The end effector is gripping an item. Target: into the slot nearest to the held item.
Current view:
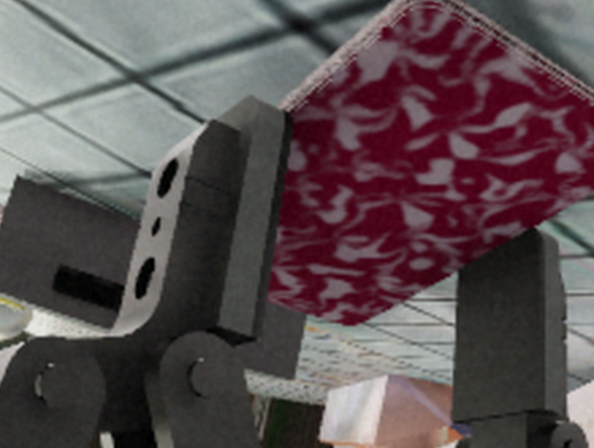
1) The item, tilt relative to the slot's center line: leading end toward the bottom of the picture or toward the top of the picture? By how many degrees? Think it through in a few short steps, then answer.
Leading end at (248, 286)
50 mm back along its center line: (397, 186)
If it were straight, that would be at (352, 255)
The difference has a component of 78.0 px toward the top of the picture
At about 5.62 px/mm, that's 78.0 / 5.62 = 13.9 mm
Its back end leans asin(13.9 / 50) = 16° that way, so its leading end points toward the bottom of the picture
Answer: 16° down
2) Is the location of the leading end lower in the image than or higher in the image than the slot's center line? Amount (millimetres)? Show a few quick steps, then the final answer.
Leading end at (248, 286), slot at (146, 306)
Gap along the axis ≈ 89.5 mm
Pushed straight in, it lands at (156, 311)
Its miss has a component of 3.7 px toward the bottom of the picture
Scale that way ≈ 2.99 px/mm
Offset = 3.7 / 2.99 = 1.2 mm
Answer: 1.2 mm lower
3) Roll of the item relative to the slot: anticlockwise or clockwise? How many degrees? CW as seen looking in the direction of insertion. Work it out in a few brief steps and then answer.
Across its leading end, its midline runs from (248, 295) to (249, 277)
Matched to the slot, that would run from (247, 295) to (249, 277)
So it's rolled about 1° anticlockwise
Answer: 1° anticlockwise
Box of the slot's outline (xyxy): [51, 263, 237, 345]
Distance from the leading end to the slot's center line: 3.6 mm
